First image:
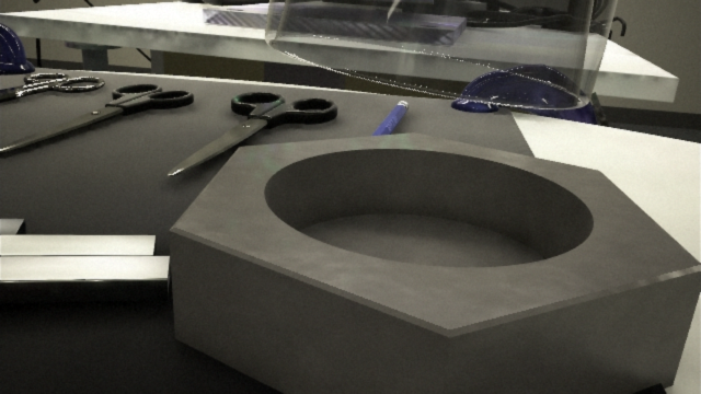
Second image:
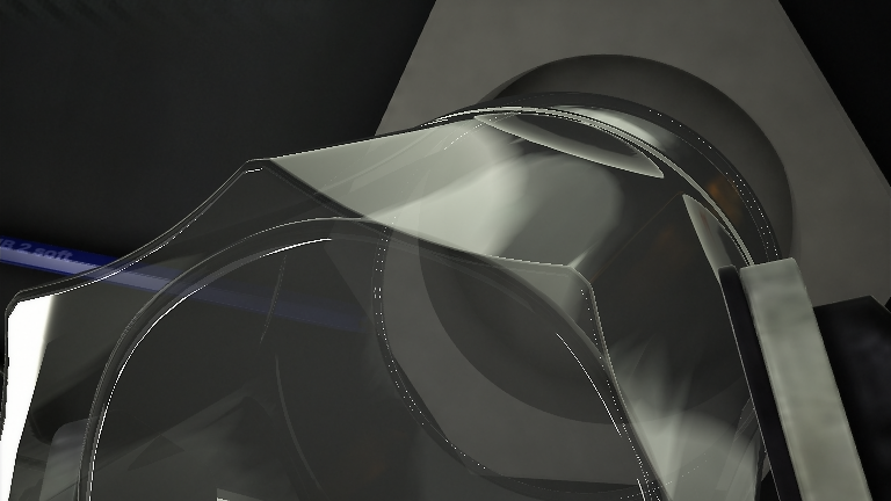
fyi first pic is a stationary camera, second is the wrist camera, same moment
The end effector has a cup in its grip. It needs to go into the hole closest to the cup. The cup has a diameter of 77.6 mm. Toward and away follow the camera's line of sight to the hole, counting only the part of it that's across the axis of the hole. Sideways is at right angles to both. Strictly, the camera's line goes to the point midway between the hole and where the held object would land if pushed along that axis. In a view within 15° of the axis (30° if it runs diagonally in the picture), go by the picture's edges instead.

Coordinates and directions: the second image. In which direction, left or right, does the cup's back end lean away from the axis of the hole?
Left
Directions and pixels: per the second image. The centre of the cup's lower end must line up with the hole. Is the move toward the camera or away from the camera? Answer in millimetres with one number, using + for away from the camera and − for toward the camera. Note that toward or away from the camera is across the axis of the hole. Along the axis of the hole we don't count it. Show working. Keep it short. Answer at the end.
The second image: leading end at (568, 302), hole at (599, 247)
The first image: leading end at (423, 68), hole at (424, 193)
Let g be the gap along the axis, d the offset away from the second image's camera, and s the offset to the right in the second image
s ≈ -0.9 mm
In the second image it looks 11.9 mm out along the axis: 0.26 g + 0.97 d + 0.01 s = 11.9
In the first image it looks 30.3 mm out along the axis: 0.94 g + 0.12 d - 0.32 s = 30.3
Solving: g = 31.4 mm, d = 3.9 mm
=> -3.9
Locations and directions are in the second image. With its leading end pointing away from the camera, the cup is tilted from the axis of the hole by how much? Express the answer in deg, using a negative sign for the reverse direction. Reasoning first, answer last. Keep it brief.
Leading end at (568, 302)
50 mm back along its center line: (510, 364)
If it were straight, that would be at (517, 406)
The difference has a component of 33.1 px toward the camera
At about 6.61 px/mm, that's 33.1 / 6.61 = 5.0 mm
Its back end leans asin(5.0 / 50) = 6° that way, so its leading end points away from the camera
=> +6
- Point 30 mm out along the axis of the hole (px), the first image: (437, 76)
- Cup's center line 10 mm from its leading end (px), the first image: (432, 26)
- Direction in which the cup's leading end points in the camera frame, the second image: [0.28, -0.12, 0.95]
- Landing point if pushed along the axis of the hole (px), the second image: (588, 261)
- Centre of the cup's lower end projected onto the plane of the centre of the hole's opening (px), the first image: (412, 189)
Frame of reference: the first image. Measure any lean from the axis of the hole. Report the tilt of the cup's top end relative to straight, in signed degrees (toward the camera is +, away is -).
-2°
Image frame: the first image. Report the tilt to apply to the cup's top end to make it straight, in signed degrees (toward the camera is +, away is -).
+2°
